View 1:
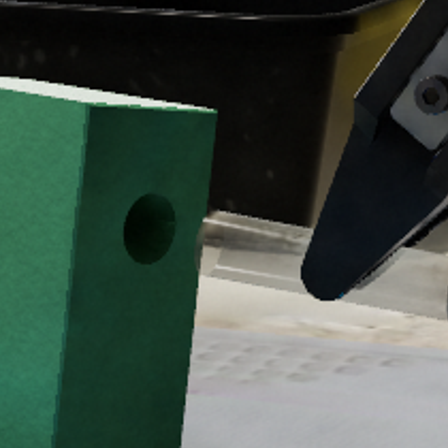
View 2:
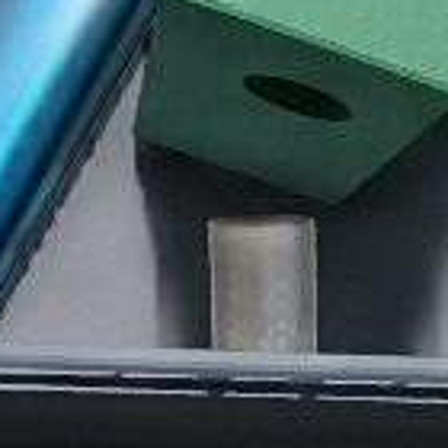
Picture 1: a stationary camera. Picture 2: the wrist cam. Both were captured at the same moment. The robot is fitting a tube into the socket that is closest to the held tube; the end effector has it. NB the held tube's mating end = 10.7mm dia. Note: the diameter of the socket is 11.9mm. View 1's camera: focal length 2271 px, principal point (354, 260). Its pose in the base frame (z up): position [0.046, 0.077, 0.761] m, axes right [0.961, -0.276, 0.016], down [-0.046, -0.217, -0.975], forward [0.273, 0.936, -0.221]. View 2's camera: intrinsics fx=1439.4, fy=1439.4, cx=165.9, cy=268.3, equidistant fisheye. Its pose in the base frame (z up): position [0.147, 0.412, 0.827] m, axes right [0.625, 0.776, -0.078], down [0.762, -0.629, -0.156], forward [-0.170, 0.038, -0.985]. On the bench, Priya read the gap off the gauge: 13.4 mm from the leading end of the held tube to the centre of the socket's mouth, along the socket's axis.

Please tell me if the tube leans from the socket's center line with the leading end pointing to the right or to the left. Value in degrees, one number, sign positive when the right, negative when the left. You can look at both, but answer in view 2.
-19.6
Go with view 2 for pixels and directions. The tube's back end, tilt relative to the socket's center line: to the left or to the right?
Right
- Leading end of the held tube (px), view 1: (209, 243)
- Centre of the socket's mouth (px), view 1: (149, 228)
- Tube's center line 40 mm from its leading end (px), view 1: (440, 286)
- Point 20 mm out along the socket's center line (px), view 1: (236, 247)
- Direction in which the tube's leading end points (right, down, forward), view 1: [-0.92, -0.17, 0.35]
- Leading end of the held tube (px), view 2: (261, 221)
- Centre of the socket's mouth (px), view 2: (297, 98)
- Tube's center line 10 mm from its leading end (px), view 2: (264, 318)
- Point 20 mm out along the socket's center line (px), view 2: (237, 279)
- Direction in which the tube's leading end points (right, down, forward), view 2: [-0.02, -1.00, 0.08]
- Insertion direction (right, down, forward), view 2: [0.32, -0.94, 0.12]
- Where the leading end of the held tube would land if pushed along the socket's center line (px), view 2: (301, 100)
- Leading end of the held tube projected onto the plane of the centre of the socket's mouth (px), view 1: (151, 230)
